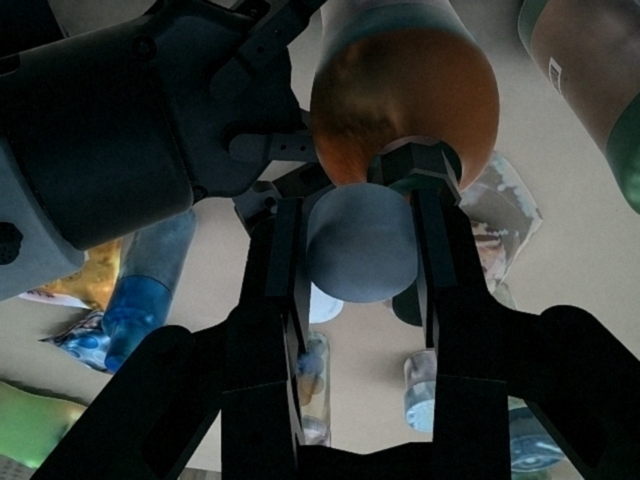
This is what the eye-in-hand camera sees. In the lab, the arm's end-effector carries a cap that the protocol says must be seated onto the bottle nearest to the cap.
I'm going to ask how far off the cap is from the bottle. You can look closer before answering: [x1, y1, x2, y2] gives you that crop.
[230, 30, 560, 360]
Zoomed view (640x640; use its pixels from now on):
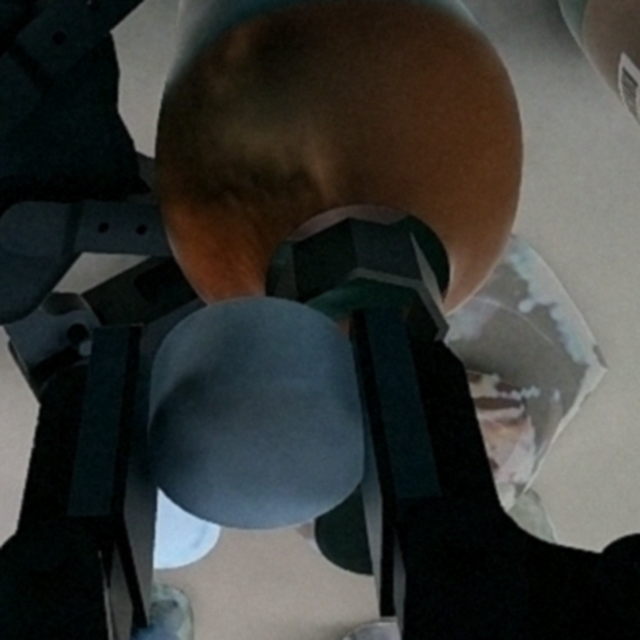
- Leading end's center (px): [254, 374]
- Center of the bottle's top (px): [363, 338]
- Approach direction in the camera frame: [0.01, -0.65, 0.76]
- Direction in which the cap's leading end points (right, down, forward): [0.03, -0.69, 0.72]
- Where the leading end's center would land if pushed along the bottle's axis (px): [253, 359]
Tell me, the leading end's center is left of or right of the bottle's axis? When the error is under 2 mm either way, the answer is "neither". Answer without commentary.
Left
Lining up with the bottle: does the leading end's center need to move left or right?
Right
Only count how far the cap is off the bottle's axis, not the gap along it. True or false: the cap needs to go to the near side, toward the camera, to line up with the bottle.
True
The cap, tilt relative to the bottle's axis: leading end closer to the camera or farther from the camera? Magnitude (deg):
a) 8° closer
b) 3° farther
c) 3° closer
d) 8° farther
c
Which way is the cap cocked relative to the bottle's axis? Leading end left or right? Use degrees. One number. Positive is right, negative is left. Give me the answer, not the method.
1
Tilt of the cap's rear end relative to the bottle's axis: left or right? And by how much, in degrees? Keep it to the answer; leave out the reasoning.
1° left
